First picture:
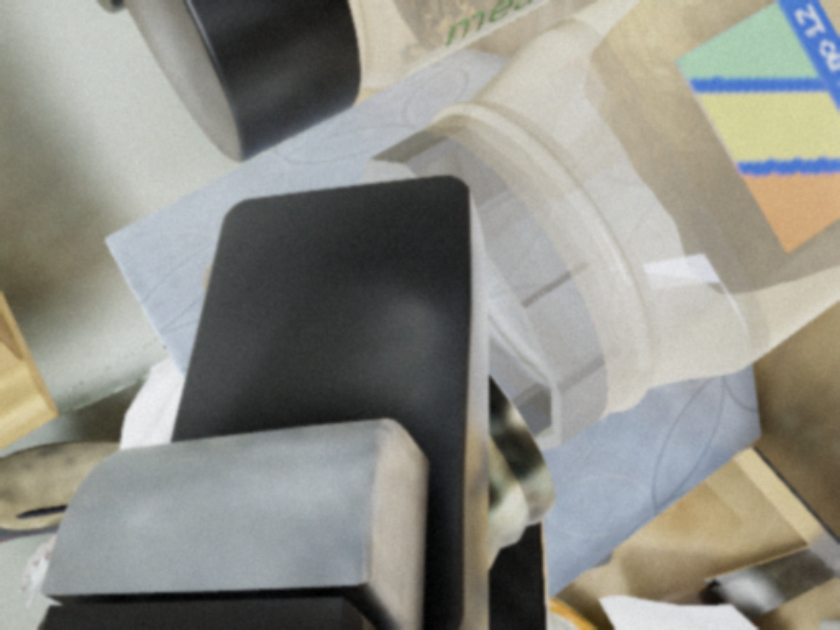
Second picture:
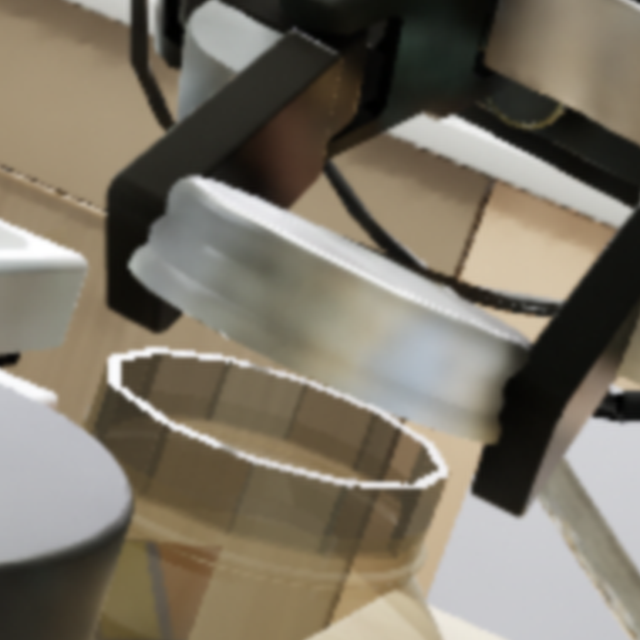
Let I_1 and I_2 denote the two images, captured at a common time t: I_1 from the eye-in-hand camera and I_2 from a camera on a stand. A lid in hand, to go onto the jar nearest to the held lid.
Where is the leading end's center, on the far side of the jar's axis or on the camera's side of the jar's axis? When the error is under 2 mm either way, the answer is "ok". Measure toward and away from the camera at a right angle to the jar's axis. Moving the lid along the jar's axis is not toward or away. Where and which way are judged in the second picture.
ok

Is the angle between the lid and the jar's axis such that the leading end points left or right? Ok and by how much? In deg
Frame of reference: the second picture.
Left, 7 degrees

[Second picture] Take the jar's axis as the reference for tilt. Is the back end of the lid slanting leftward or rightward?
It slants rightward.

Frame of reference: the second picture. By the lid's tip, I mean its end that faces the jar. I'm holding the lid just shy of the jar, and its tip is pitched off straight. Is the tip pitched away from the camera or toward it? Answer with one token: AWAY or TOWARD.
TOWARD

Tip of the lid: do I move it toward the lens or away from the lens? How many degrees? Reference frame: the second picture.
Away from the lens, 6°
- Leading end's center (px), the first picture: [407, 362]
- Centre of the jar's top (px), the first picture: [452, 309]
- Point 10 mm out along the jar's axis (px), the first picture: [379, 356]
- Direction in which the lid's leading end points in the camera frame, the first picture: [0.73, -0.63, 0.27]
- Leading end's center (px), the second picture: [321, 354]
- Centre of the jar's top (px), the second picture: [282, 415]
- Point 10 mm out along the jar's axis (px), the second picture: [312, 332]
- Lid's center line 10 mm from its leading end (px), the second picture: [362, 274]
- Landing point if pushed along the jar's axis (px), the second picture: [299, 417]
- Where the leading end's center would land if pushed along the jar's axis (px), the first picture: [463, 326]
